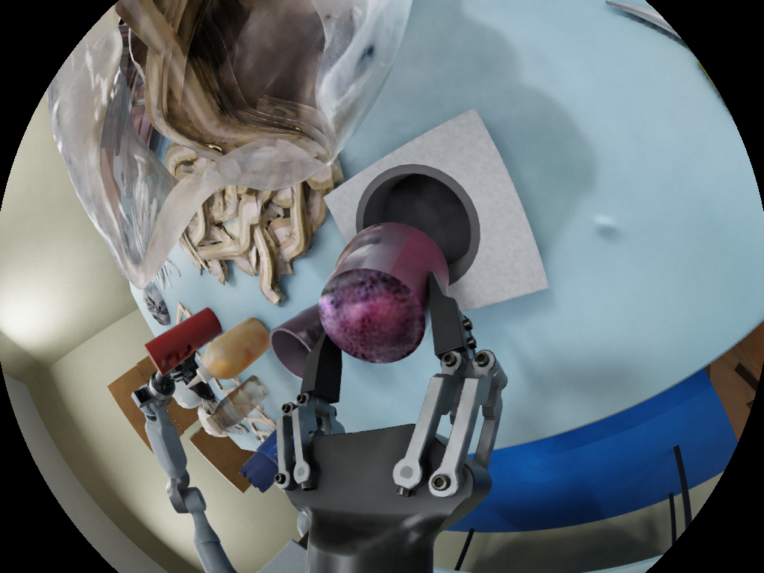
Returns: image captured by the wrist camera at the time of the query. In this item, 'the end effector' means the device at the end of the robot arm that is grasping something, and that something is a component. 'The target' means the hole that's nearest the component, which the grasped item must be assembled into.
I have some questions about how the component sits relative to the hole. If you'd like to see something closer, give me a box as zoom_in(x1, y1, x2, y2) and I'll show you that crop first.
zoom_in(270, 150, 520, 400)
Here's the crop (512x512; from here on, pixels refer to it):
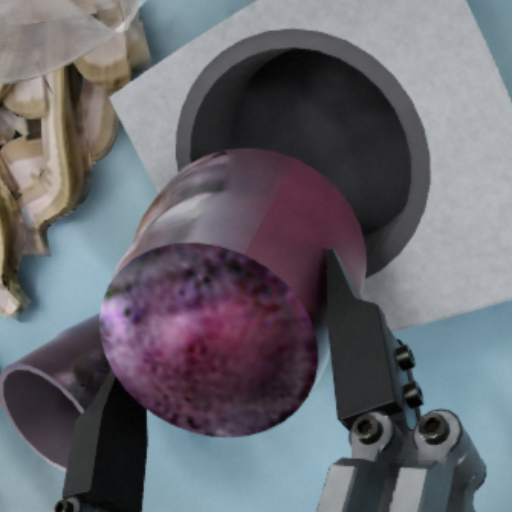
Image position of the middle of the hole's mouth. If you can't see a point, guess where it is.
[293, 166]
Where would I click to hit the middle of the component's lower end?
[251, 260]
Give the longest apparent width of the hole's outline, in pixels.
234 px
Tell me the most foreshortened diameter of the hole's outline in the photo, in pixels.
212 px
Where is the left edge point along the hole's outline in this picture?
[190, 153]
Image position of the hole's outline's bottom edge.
[288, 272]
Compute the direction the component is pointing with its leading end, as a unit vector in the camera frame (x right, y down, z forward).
[0.25, -0.42, 0.87]
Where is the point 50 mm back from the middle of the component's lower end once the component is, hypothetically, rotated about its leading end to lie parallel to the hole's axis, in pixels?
[181, 326]
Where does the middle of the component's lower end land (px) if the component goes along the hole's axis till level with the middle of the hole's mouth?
[268, 245]
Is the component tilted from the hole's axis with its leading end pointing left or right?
Left
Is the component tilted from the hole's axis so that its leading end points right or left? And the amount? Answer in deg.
Left, 12°
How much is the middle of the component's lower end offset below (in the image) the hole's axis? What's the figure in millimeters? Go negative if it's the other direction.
32.6
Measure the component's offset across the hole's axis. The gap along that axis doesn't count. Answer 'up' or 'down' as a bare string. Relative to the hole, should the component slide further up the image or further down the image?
up
